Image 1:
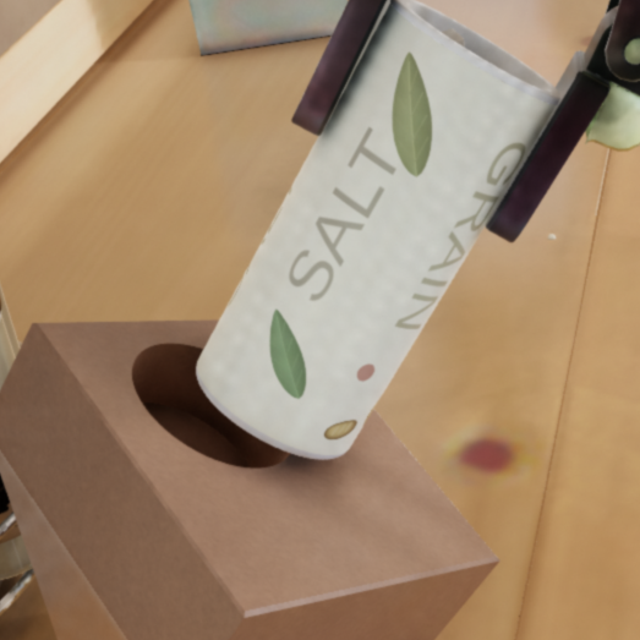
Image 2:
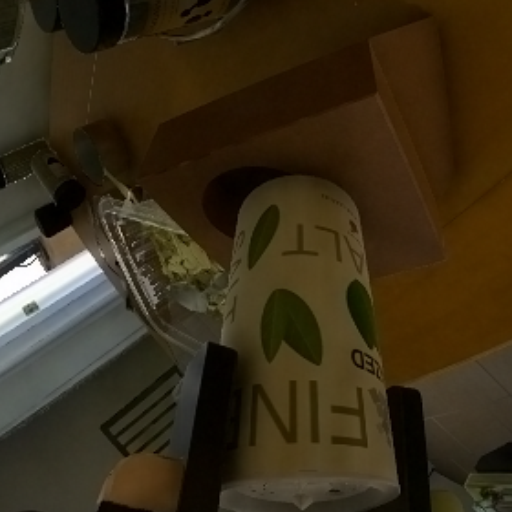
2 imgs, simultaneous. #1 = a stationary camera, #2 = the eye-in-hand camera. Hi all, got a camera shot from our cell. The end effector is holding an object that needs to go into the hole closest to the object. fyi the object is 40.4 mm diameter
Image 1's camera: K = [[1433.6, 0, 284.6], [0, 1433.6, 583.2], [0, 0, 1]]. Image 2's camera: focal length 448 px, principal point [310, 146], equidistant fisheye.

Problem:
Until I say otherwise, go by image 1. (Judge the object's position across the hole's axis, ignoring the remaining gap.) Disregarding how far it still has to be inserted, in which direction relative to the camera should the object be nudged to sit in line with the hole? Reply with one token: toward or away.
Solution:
toward
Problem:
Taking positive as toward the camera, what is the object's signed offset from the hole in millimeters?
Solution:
-5.3 mm
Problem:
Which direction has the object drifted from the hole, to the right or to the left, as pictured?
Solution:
It has drifted to the right.
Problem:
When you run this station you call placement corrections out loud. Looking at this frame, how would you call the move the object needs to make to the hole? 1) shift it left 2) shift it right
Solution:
1
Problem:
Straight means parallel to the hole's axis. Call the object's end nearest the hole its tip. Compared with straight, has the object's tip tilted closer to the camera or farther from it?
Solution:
Closer to the camera.
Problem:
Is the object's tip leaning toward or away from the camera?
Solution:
It's leaning toward the camera.
